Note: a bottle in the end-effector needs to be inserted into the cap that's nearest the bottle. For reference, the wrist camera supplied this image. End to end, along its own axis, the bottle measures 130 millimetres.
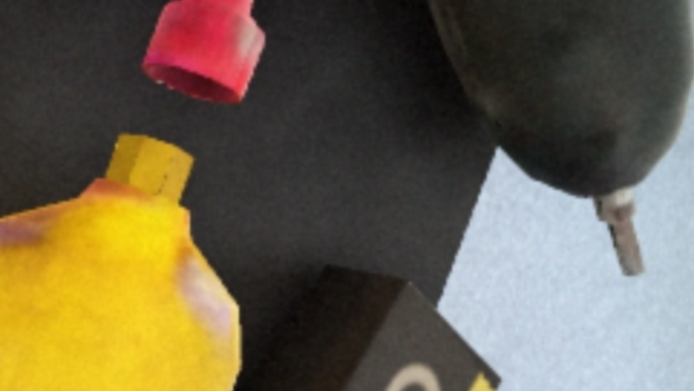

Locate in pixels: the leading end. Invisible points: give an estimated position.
(154, 149)
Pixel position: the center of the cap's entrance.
(191, 82)
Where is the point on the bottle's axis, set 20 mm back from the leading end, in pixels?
(119, 249)
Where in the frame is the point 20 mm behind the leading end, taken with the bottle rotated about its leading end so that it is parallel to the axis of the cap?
(114, 247)
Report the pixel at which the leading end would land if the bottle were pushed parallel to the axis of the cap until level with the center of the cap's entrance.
(184, 78)
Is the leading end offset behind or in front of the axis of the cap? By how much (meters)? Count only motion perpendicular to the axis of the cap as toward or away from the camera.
Can't tell exactly from this view: probably between 0.005 m in front and 0.005 m behind. A closer look or another angle would help.
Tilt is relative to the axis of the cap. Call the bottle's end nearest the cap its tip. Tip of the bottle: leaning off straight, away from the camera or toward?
Away
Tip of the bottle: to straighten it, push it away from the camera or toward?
Toward
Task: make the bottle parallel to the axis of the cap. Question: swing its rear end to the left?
yes
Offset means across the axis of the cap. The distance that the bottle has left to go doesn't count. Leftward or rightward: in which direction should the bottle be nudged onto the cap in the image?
Rightward
